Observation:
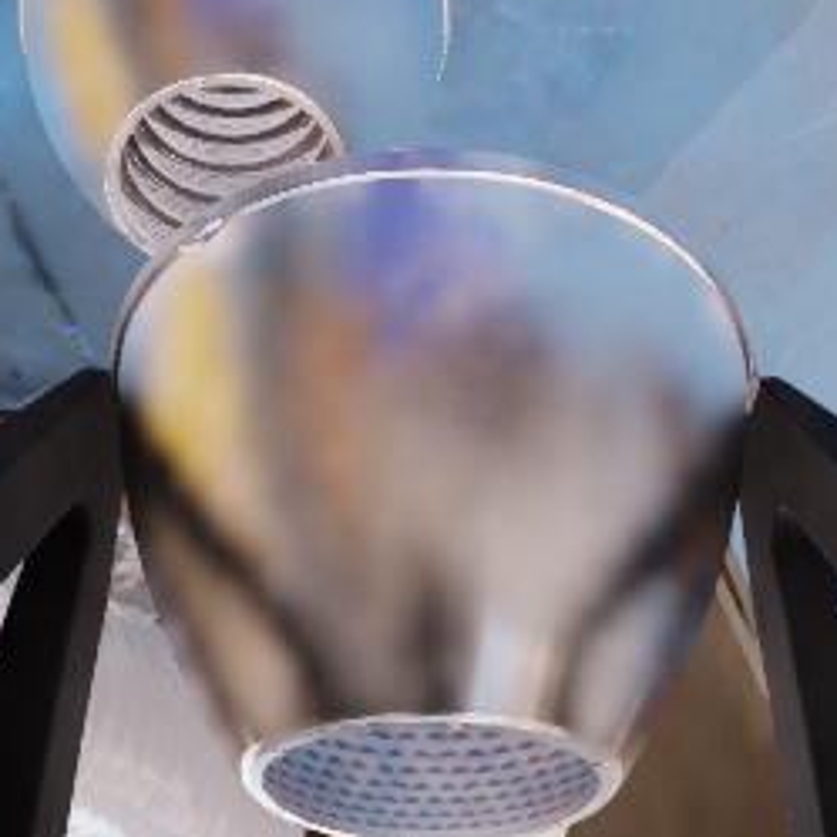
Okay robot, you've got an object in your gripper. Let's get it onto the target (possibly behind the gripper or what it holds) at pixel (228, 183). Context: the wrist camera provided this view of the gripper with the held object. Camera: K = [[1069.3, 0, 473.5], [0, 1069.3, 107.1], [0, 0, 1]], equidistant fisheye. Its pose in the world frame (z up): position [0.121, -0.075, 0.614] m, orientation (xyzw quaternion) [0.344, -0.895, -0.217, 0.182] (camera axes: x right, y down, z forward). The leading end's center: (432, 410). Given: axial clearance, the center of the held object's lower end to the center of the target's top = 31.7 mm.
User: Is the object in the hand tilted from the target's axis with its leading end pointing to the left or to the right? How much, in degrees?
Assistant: 8.9° right

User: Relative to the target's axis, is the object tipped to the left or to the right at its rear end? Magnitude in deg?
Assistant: 8.9° left

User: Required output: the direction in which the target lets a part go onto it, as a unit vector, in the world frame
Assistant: [0.00, 0.00, -1.00]

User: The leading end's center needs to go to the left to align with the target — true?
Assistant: Yes

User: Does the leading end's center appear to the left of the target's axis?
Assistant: No

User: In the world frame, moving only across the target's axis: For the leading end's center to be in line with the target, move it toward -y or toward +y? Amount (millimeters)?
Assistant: 7.0 mm +y

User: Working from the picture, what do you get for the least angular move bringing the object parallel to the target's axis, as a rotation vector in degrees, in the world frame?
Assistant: [7, -6, 0]

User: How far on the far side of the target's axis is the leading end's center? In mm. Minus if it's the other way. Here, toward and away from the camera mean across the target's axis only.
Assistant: 11.0

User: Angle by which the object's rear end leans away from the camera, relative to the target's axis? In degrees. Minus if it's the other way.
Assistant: 1.1

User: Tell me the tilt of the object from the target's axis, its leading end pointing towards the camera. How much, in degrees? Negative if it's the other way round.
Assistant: 1.1

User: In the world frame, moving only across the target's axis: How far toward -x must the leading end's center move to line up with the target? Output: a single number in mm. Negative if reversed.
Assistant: -22.9

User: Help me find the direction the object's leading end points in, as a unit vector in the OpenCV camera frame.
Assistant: [-0.02, -0.54, 0.84]

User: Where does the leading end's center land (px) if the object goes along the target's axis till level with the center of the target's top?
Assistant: (397, 236)

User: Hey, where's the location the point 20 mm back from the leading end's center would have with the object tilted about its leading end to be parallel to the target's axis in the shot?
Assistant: (463, 556)
